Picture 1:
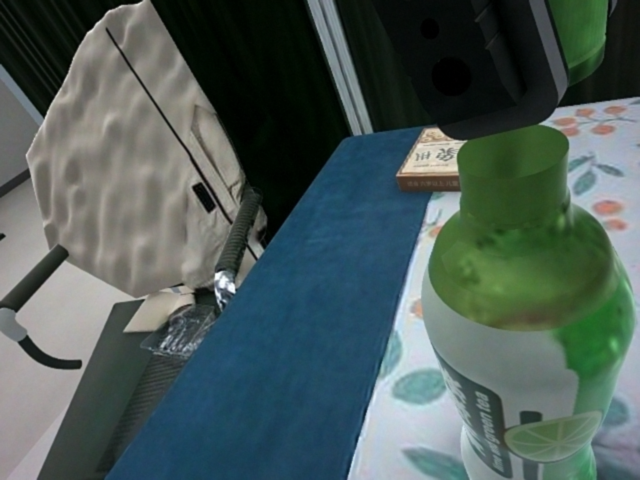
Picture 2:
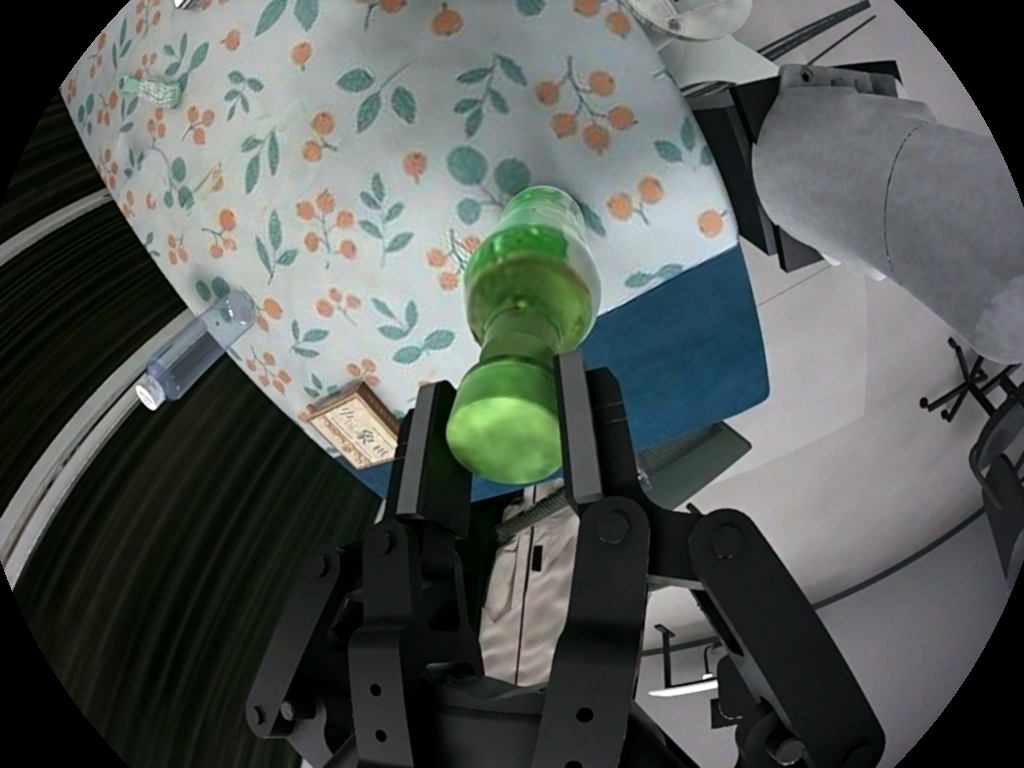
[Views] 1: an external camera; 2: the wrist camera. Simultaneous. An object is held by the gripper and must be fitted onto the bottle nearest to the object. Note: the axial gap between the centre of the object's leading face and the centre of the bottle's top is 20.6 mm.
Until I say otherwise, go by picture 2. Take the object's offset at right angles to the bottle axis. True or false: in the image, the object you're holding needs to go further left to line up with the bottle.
True

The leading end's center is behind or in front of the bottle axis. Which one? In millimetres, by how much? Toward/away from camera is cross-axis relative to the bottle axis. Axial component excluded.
3.5 mm in front

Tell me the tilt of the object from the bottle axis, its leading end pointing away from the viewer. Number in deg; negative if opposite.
1

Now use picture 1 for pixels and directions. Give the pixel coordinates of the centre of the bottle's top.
(509, 148)

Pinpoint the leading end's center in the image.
(515, 69)

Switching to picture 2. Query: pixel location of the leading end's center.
(514, 401)

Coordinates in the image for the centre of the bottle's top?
(517, 367)

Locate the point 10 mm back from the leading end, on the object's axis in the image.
(510, 427)

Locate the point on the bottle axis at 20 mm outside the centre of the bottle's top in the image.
(510, 409)

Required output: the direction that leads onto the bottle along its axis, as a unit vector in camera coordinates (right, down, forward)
[0.11, -0.62, 0.78]

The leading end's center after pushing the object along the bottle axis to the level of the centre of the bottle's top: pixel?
(521, 358)

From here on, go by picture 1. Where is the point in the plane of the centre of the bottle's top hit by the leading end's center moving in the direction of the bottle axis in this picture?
(518, 154)

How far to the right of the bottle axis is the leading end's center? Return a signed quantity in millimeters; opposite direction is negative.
2.0

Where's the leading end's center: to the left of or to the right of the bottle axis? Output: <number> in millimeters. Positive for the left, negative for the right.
-2.0

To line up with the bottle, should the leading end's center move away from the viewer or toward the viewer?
Away

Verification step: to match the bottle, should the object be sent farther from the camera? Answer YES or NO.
YES

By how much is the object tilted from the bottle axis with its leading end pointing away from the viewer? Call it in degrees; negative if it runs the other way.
1

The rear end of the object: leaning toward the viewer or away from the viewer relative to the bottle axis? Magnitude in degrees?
1 degree toward
